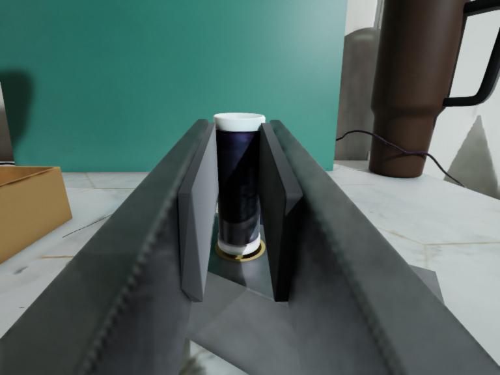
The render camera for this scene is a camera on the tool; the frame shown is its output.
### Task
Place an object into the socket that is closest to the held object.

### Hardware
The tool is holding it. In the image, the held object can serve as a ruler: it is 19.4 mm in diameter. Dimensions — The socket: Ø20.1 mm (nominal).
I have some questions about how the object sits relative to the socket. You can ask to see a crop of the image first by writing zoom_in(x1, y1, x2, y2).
zoom_in(150, 100, 400, 350)
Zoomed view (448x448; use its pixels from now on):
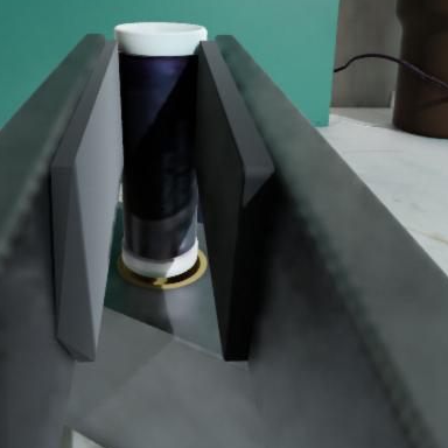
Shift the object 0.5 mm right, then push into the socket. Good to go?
No. Tilt the object's upper end 4° to the far side, pivoting on its leading end. Then make that move, and slide it straight in.
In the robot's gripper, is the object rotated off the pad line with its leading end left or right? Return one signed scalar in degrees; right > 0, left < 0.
0
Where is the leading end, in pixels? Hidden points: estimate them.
[159, 255]
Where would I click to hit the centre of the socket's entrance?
[161, 261]
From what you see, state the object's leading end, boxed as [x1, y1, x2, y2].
[122, 234, 197, 279]
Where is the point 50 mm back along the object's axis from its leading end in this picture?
[160, 61]
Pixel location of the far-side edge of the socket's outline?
[161, 241]
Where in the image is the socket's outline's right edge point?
[200, 260]
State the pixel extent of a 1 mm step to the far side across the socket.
2.1
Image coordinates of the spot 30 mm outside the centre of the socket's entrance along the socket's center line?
[162, 152]
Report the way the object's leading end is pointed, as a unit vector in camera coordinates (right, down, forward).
[-0.02, 0.92, 0.39]
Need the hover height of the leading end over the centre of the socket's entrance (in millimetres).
2.0 mm
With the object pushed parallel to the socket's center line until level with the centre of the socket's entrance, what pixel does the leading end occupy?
[159, 261]
